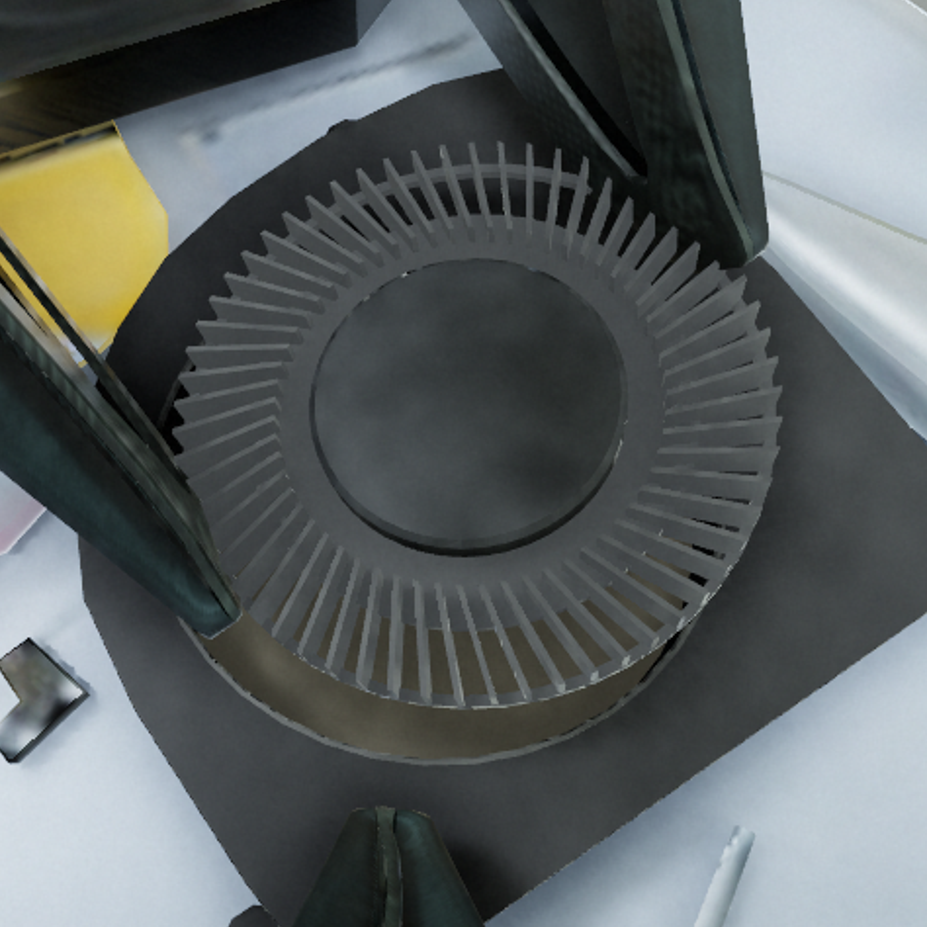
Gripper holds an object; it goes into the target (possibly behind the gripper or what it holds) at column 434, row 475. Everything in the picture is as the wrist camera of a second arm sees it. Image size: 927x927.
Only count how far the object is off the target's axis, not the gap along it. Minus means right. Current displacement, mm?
-2.8 mm

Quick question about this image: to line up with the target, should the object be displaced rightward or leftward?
It should be displaced leftward.

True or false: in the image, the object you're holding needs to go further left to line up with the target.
True

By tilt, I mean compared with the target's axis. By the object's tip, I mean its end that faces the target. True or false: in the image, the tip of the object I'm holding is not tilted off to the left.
True

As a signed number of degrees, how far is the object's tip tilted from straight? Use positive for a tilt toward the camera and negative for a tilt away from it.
-5°

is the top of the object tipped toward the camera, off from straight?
yes

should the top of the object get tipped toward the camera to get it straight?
no

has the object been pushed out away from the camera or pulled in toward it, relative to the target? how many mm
pushed out away from the camera, 3.1 mm

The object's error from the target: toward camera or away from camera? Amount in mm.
Away from camera, 3.1 mm.
